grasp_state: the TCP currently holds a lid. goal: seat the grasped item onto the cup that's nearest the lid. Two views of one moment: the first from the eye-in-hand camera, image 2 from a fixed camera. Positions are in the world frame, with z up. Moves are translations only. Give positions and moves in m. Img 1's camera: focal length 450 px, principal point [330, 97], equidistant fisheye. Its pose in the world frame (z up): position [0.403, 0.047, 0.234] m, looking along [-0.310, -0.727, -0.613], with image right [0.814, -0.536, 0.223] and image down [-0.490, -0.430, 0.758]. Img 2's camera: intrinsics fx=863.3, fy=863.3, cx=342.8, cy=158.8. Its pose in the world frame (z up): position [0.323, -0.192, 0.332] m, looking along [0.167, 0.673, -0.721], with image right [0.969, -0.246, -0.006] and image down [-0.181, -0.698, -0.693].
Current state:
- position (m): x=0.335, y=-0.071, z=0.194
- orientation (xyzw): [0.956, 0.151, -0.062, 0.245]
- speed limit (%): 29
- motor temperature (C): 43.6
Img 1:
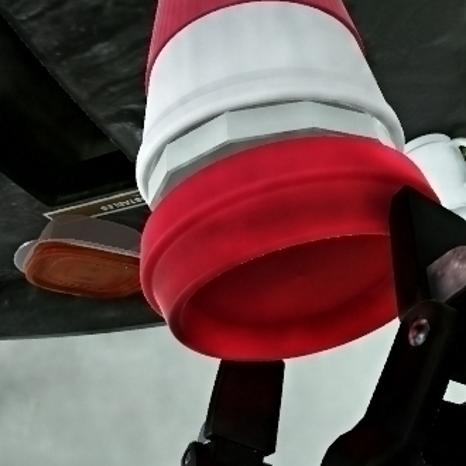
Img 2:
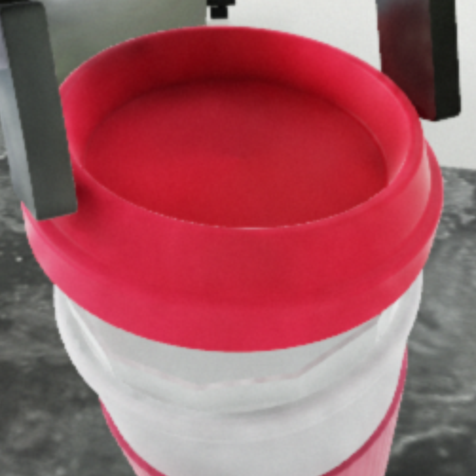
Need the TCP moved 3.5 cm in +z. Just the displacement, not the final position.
x=0.000, y=0.000, z=0.035
